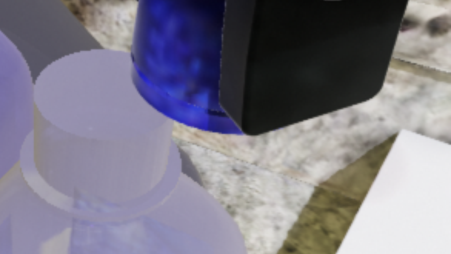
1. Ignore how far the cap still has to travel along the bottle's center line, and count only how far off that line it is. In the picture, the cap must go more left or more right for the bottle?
More left

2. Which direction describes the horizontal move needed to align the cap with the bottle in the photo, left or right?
Left

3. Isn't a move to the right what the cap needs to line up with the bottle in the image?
No

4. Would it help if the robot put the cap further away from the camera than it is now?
Yes
